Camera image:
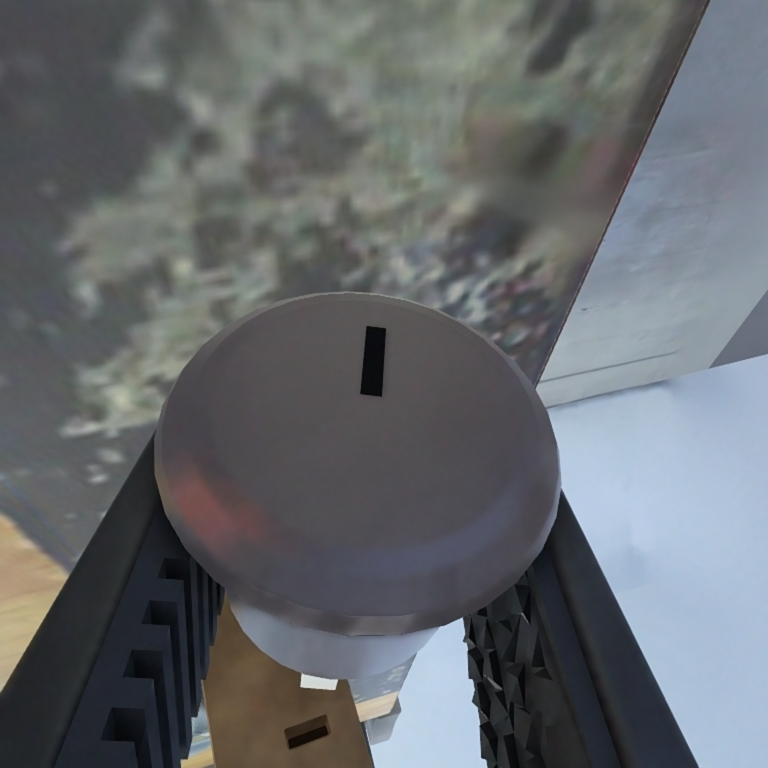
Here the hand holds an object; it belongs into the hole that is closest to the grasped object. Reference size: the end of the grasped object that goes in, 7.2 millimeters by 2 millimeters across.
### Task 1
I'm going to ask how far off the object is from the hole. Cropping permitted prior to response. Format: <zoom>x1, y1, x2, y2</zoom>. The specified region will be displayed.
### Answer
<zoom>230, 568, 430, 768</zoom>
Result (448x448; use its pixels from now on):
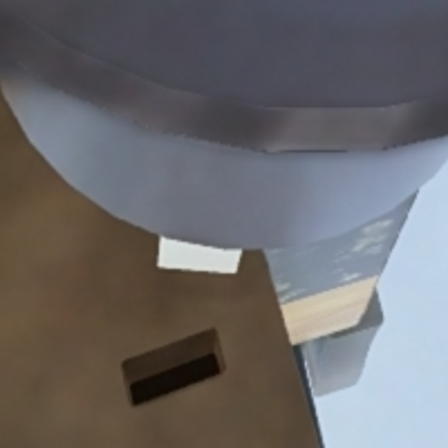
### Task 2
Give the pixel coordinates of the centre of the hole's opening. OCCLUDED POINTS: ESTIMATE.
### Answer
[173, 366]
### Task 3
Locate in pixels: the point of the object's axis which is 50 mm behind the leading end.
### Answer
[237, 44]
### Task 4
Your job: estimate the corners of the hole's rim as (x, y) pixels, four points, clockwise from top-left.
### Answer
[119, 362], [215, 326], [227, 371], [129, 408]
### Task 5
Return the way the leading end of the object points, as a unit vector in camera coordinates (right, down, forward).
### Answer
[-0.13, 0.65, 0.75]
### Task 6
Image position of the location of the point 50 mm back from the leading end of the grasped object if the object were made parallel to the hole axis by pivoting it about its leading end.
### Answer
[192, 102]
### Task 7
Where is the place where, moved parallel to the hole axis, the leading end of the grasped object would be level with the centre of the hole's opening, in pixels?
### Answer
[198, 266]
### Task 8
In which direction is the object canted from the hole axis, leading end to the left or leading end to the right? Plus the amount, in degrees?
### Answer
left, 3°
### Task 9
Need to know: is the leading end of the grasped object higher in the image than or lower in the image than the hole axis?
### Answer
higher
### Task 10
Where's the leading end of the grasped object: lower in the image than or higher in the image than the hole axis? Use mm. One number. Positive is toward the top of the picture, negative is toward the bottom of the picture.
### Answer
8.2
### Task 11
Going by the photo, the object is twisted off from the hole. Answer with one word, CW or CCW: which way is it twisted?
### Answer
CW
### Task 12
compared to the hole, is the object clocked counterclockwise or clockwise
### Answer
clockwise
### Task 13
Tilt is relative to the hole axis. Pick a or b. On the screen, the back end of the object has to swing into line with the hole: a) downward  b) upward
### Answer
a
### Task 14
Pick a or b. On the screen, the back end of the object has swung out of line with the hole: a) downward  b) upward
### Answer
b
